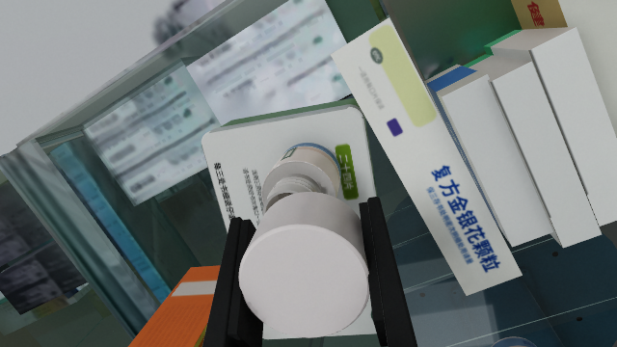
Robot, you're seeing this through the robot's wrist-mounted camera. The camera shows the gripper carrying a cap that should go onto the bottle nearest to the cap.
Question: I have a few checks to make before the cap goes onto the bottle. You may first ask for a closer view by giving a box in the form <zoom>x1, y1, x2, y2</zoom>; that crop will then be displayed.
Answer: <zoom>230, 150, 420, 340</zoom>
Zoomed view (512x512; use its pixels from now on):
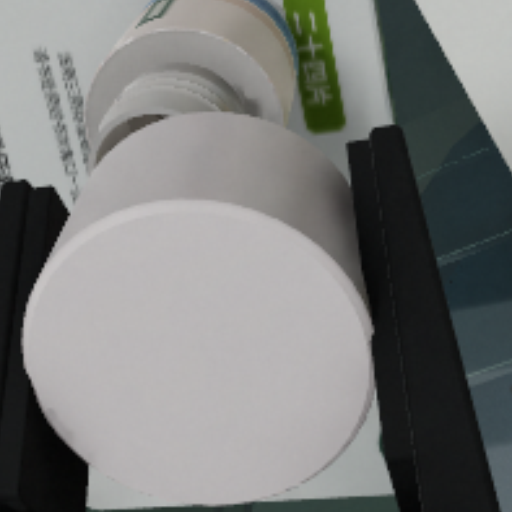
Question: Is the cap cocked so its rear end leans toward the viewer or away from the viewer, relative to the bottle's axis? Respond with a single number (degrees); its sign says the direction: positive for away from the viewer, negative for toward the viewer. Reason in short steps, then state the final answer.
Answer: If it were straight, the cap would be seen about 31° from end-on
It's seen about 30° from end-on
Its rear end leans 31 - 30 = 1° toward the viewer, so its leading end points away from the viewer
=> -1
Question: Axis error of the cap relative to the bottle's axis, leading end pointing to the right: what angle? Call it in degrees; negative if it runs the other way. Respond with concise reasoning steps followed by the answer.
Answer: Leading end at [219, 248]
20 mm back along its center line: [202, 332]
If it were straight, that would be at [194, 332]
The difference has a component of 7.8 px to the right
At about 8.5 px/mm, that's 7.8 / 8.5 = 0.9 mm
Its rear end leans asin(0.9 / 20) = 3° that way, so its leading end points to the left
=> -3
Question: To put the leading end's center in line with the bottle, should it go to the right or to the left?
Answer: left
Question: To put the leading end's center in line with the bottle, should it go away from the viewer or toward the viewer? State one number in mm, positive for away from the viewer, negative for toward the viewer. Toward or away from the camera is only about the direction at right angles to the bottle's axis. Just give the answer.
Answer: 14.6
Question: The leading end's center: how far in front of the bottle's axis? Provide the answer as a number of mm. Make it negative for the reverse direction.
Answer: 14.6
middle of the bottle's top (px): [158, 175]
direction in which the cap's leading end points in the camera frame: [0.10, -0.32, 0.94]
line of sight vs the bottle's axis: 28 degrees
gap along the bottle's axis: 40.9 mm
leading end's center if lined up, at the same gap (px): [100, 299]
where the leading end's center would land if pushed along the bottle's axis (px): [253, 131]
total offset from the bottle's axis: 19.4 mm
